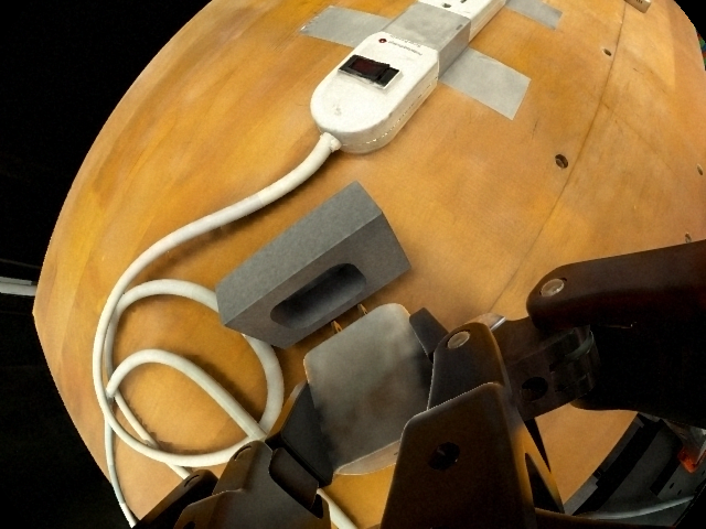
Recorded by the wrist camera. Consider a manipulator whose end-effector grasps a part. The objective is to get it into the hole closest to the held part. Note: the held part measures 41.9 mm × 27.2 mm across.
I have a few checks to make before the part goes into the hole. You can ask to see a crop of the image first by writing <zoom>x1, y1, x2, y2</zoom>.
<zoom>220, 210, 490, 480</zoom>
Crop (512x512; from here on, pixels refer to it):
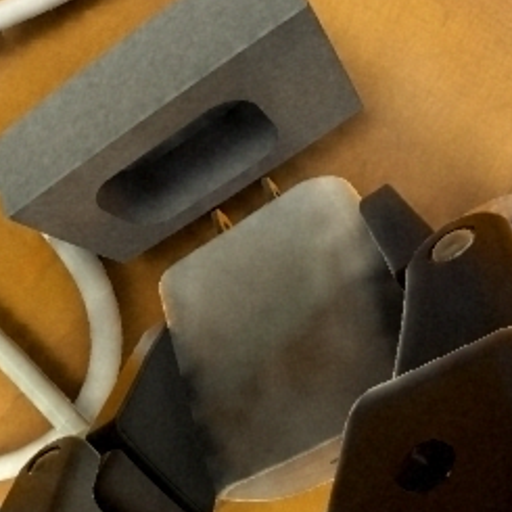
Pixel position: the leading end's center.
(243, 198)
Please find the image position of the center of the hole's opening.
(189, 169)
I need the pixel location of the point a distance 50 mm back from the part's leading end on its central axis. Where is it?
(336, 410)
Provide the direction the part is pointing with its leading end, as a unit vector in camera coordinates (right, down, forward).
[-0.30, -0.56, 0.77]
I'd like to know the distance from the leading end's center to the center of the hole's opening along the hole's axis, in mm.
13 mm
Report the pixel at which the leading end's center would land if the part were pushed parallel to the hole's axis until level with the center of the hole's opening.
(220, 153)
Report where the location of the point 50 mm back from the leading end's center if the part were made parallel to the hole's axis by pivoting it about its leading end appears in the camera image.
(356, 413)
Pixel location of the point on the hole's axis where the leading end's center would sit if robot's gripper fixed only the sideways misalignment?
(210, 215)
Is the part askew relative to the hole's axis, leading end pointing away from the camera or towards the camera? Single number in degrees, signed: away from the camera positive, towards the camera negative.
14
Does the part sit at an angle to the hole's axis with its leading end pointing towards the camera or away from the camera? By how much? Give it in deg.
away, 14 degrees
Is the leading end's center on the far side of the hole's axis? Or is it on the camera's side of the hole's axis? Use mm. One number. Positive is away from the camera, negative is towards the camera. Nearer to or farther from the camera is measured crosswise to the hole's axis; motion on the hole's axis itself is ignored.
-1
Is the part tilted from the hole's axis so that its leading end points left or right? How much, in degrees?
right, 3 degrees
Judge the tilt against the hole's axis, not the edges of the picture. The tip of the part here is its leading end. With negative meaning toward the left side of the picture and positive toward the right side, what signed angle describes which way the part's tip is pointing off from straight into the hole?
+3°
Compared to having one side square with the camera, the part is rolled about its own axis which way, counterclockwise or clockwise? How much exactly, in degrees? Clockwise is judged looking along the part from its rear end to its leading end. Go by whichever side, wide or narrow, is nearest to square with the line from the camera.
counterclockwise, 16 degrees
